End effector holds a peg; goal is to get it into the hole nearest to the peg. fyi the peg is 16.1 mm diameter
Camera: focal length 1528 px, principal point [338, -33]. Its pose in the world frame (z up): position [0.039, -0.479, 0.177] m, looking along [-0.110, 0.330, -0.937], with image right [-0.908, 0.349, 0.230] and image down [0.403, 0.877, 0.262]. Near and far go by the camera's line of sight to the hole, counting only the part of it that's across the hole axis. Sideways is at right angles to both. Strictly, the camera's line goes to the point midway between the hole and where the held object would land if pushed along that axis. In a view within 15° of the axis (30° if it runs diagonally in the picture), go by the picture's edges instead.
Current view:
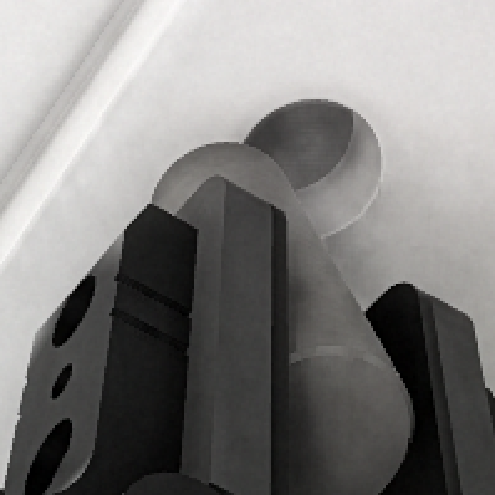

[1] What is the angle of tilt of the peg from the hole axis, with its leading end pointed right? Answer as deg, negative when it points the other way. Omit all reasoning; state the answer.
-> -1
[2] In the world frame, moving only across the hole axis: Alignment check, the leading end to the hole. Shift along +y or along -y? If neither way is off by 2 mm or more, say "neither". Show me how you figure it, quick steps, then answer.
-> Move right ≈ 10.8 mm, along [-1.00, -0.02, 0.00]
Move farther from the camera ≈ 0.8 mm, along [-0.02, 1.00, 0.00]
y: 10.8 × -0.02 + 0.8 × 1.0 = 0.6 mm
Answer: neither
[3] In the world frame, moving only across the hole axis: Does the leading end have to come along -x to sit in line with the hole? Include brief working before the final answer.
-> Move right ≈ 10.8 mm, along [-1.00, -0.02, 0.00]
Move farther from the camera ≈ 0.8 mm, along [-0.02, 1.00, 0.00]
x: 10.8 × -1.0 + 0.8 × -0.02 = -10.8 mm
Answer: yes
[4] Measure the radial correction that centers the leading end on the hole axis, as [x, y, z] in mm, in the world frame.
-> [-10.8, 0.6, 0.0]
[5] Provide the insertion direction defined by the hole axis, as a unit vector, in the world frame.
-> [0.00, 0.00, -1.00]
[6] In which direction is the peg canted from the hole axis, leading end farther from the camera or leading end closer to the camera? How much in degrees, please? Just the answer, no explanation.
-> 1° farther
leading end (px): [220, 208]
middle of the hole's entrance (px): [309, 170]
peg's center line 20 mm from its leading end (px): [254, 285]
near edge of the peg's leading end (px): [191, 148]
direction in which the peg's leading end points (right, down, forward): [-0.24, -0.23, 0.94]
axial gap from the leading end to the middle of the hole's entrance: 0.5 mm
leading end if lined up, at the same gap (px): [310, 172]
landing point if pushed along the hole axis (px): [220, 206]
